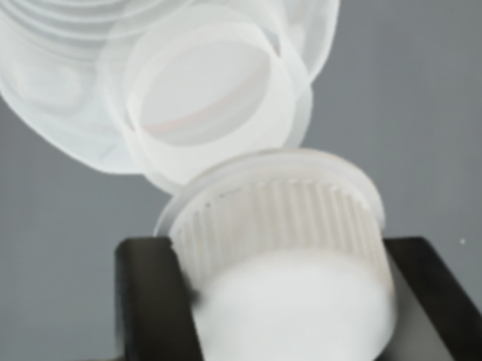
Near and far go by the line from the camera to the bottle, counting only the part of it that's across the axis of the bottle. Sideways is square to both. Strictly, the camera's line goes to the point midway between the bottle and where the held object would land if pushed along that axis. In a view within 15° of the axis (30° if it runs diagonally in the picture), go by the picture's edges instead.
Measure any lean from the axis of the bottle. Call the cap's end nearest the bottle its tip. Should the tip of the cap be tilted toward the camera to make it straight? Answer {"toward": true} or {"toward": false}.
{"toward": false}
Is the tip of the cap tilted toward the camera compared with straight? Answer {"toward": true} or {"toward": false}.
{"toward": true}
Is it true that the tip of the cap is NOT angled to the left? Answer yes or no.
yes
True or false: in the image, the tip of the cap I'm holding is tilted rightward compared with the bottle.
True
